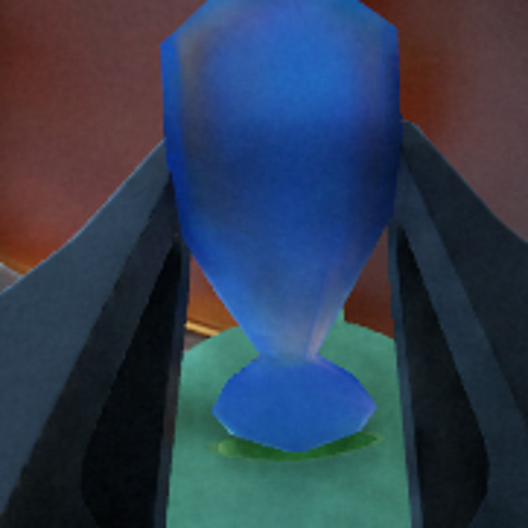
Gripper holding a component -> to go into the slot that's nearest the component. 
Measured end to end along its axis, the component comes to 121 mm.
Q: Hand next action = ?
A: Swing the component's tail end 6° away from the camera, pivoting on its leading end. Shift the component 3.8 mm away from the camera. Then push it straight in.
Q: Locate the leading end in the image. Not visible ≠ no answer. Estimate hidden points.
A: (296, 446)
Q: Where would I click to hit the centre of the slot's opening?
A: (295, 445)
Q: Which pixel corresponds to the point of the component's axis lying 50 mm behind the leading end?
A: (291, 338)
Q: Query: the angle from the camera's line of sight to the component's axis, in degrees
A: 22°
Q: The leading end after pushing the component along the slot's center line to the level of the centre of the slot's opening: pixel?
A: (297, 459)
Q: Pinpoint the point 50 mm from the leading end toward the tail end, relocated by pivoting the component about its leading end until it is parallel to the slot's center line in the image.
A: (286, 313)
